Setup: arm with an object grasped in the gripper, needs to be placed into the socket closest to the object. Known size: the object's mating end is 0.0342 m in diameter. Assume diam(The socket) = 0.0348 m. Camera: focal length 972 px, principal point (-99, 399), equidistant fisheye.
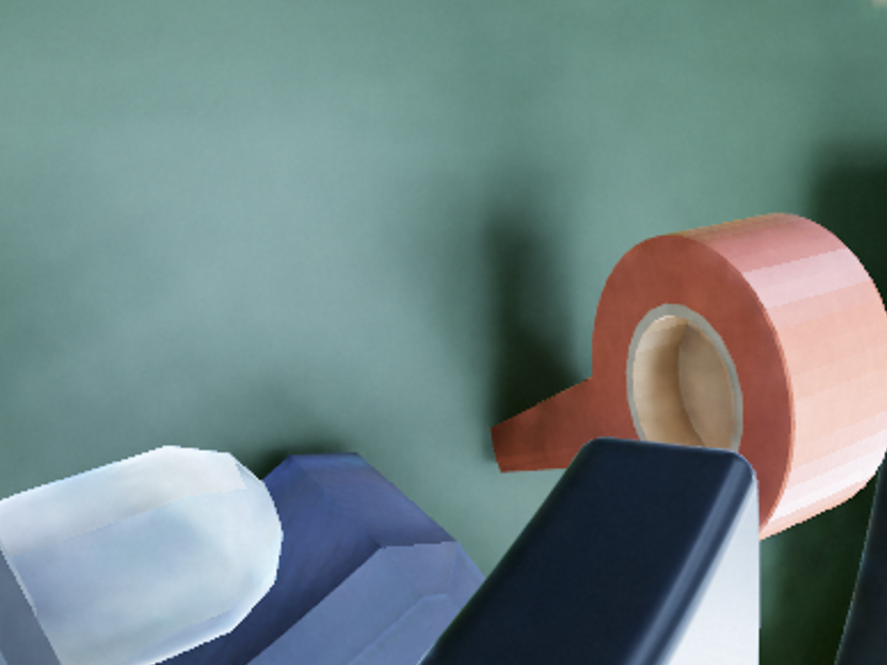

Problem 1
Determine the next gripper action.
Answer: Tilt the object's back end 8° up in the image and 10° closer to the camera, pivoting on its leading end. Move the object 5.1 mm farther from the camera. Then slide it straight in.
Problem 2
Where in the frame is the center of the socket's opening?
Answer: (681, 397)
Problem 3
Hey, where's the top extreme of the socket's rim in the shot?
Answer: (659, 317)
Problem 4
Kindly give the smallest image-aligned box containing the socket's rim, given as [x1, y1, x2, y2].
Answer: [632, 315, 734, 479]
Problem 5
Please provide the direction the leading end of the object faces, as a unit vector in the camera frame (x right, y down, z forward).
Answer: [0.91, -0.35, -0.20]
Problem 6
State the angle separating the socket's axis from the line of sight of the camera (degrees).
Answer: 49°
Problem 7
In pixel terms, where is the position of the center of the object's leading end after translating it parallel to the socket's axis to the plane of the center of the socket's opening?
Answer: (695, 393)
